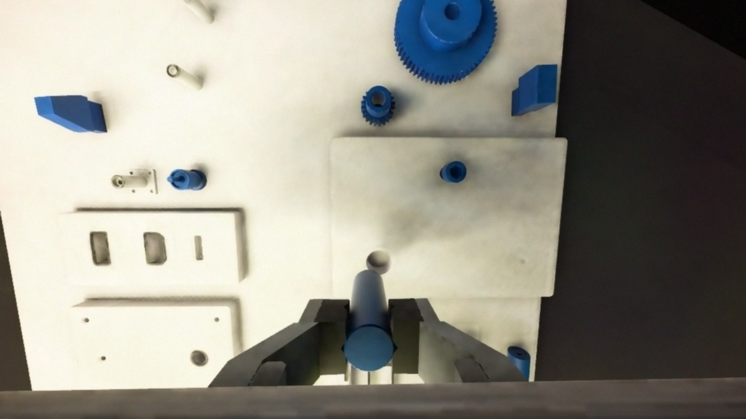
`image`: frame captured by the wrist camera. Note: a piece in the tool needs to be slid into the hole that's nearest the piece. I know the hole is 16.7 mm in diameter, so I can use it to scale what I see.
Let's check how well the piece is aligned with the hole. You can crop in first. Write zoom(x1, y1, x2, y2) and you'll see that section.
zoom(270, 200, 430, 360)
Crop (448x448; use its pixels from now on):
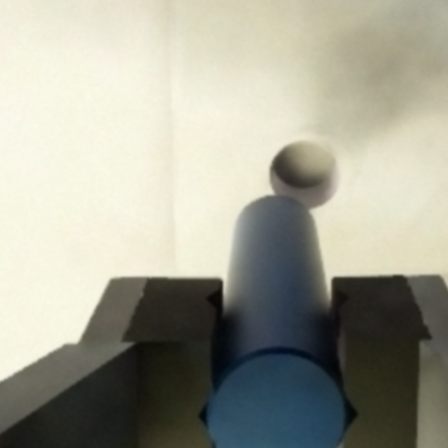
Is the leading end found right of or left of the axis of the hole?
Left
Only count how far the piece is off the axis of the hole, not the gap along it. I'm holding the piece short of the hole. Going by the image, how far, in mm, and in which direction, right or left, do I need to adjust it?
7 mm, right
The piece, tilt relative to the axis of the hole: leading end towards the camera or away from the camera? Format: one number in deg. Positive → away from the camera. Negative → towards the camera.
1
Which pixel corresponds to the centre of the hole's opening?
(305, 175)
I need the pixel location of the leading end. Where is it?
(275, 234)
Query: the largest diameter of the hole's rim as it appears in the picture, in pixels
71 px
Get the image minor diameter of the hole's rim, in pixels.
68 px
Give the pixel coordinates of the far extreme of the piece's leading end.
(276, 274)
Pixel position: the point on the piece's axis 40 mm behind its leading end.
(277, 366)
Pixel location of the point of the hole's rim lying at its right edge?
(341, 173)
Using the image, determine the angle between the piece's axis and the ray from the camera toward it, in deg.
23°
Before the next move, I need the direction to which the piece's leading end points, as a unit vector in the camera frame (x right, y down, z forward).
[-0.03, -0.09, 1.00]
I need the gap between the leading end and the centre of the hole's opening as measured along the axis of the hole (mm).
33 mm
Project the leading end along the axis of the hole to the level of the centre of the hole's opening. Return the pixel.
(276, 174)
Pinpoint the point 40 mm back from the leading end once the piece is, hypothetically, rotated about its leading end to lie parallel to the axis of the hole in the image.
(271, 372)
